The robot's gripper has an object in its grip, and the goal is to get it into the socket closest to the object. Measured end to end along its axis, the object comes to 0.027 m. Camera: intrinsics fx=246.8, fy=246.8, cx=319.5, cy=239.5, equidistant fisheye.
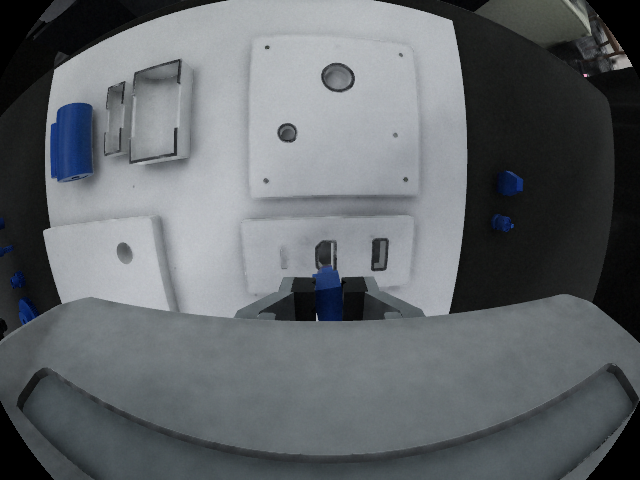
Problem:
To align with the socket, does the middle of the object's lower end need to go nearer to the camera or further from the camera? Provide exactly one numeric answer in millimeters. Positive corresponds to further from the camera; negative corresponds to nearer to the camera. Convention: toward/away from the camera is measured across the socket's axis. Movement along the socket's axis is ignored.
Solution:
-1.1

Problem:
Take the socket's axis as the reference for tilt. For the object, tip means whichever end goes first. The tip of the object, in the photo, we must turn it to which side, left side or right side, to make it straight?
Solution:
left

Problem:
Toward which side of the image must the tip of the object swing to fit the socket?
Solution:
Left

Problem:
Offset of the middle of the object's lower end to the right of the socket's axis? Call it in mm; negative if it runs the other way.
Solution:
-4.0
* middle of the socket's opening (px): (326, 257)
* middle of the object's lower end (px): (326, 281)
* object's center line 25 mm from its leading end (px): (331, 306)
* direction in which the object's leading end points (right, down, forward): [-0.06, -0.29, 0.96]
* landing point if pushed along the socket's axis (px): (320, 260)
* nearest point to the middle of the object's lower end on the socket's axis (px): (333, 277)
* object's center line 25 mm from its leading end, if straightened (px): (333, 304)
